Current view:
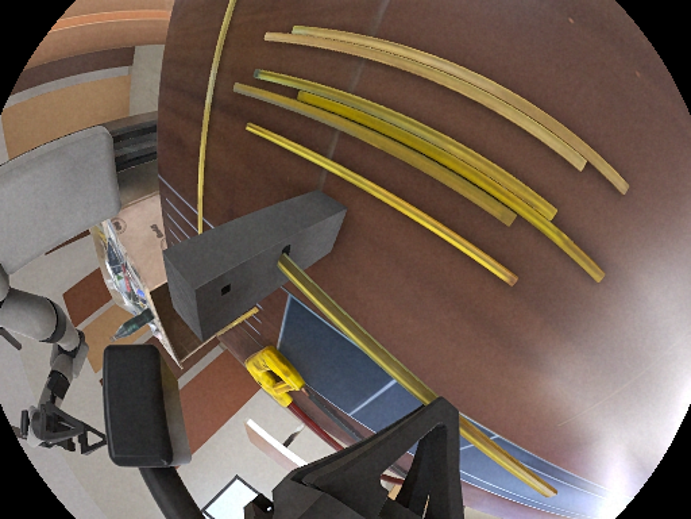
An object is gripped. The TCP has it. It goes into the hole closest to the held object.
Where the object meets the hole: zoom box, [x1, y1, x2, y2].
[210, 200, 350, 340]
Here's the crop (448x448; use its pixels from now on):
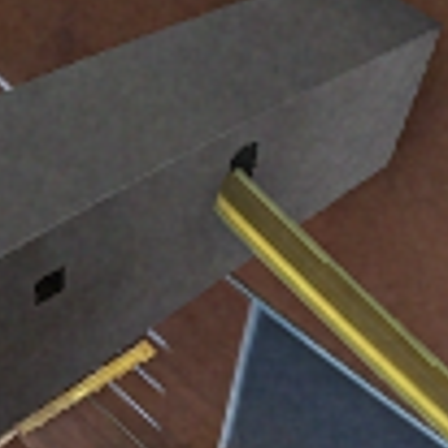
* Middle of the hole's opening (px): (240, 172)
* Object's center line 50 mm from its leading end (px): (431, 391)
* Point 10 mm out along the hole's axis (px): (282, 203)
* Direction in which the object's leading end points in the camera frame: [-0.72, -0.64, 0.27]
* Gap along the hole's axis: 1.3 mm
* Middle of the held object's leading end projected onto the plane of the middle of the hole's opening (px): (222, 186)
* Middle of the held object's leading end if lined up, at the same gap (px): (246, 176)
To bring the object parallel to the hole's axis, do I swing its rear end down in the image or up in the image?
Up
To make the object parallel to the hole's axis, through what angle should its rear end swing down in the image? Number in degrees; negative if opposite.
-7
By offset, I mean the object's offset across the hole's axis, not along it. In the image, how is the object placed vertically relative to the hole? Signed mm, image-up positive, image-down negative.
-4.1 mm
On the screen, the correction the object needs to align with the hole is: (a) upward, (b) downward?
(a) upward
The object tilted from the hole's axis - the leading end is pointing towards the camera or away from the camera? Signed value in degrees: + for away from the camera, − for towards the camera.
1
